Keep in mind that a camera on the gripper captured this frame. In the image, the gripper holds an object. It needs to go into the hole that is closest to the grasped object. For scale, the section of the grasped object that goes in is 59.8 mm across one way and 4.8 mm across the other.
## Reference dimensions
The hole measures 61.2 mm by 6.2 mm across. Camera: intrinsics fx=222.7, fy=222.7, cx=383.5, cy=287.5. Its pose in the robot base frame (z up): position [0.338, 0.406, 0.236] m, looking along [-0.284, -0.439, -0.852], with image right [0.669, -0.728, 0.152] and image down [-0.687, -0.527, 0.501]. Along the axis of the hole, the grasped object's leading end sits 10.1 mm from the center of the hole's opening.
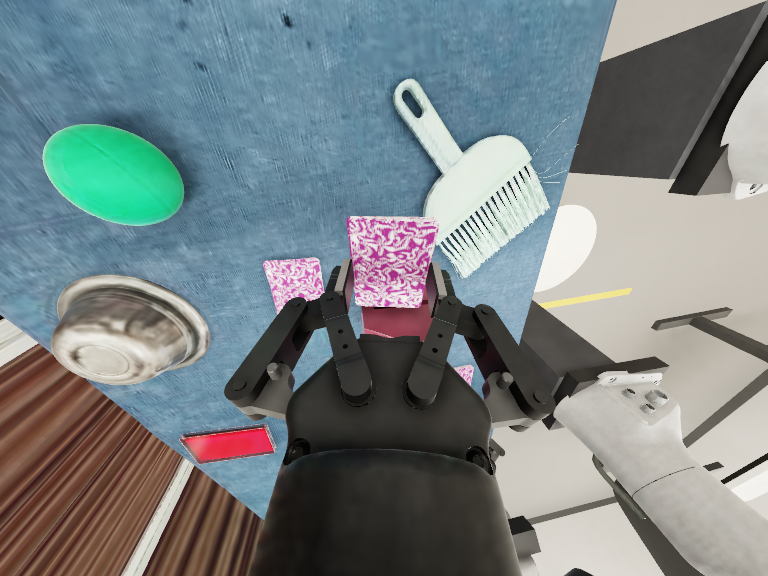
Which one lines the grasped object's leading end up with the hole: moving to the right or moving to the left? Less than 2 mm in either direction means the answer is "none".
right
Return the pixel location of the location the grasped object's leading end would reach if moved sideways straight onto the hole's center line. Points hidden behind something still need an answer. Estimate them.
(405, 297)
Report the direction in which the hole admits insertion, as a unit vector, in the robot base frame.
[-0.72, -0.67, -0.20]
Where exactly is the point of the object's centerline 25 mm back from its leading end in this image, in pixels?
(389, 286)
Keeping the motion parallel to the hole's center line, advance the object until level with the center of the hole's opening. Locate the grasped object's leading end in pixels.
(387, 312)
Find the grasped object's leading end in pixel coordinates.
(388, 305)
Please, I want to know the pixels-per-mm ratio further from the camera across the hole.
0.7
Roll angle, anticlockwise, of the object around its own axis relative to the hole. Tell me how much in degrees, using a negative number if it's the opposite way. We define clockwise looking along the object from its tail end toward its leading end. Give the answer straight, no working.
-10
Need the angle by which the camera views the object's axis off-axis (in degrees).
38
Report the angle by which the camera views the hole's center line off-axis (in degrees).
44
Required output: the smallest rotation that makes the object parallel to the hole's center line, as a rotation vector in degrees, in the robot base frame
[-3, 4, -1]
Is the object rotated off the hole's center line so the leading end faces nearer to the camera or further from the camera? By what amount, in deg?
5° further
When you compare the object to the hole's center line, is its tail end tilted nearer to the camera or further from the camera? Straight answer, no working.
nearer
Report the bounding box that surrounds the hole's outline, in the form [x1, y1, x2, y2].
[373, 299, 433, 309]
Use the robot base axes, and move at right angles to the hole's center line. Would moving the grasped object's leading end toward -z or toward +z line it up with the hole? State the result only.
-z
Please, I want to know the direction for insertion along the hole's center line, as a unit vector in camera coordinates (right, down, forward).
[-0.03, 0.74, 0.67]
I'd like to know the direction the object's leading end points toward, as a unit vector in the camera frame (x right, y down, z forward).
[-0.02, 0.68, 0.74]
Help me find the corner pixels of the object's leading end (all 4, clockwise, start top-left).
(358, 302), (419, 304), (419, 308), (358, 306)
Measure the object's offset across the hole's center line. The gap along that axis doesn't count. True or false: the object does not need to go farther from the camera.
False
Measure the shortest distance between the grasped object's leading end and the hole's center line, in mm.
19.8
